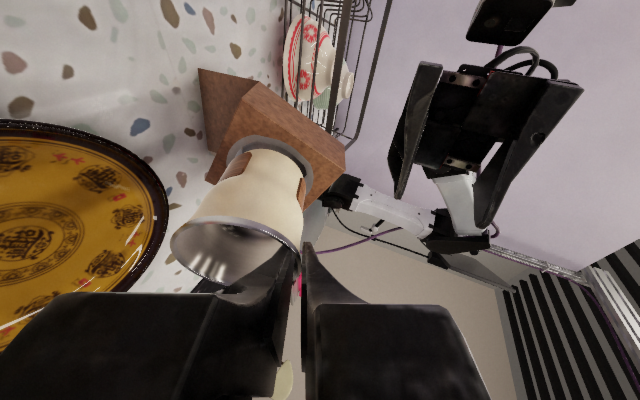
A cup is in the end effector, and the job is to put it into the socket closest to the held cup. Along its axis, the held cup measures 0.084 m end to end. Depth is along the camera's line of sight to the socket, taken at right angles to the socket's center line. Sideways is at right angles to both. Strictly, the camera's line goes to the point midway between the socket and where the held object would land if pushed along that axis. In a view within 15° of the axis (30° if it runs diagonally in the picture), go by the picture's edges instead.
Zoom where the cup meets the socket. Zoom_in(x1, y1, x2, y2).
zoom_in(140, 100, 350, 310)
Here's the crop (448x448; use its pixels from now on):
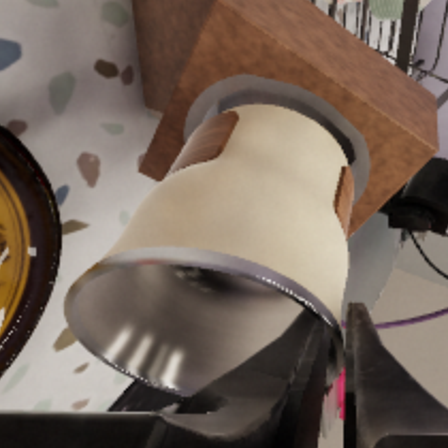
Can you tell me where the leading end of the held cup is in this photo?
(275, 169)
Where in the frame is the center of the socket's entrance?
(278, 160)
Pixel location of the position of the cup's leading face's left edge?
(199, 140)
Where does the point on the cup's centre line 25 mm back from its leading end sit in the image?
(260, 209)
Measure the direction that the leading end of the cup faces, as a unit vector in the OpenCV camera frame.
[0.05, -0.68, 0.73]
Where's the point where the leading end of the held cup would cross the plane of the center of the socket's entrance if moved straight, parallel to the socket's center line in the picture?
(281, 154)
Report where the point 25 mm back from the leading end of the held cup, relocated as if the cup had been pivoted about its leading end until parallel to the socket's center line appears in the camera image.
(259, 209)
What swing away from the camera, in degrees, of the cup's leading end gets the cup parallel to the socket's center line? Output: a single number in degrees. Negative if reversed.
0
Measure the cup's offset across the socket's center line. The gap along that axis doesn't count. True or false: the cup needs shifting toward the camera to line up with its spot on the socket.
False
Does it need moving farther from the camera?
Yes.
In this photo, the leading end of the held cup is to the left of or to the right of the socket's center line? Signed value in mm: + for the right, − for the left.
0.3
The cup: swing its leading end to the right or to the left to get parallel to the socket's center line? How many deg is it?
1° right
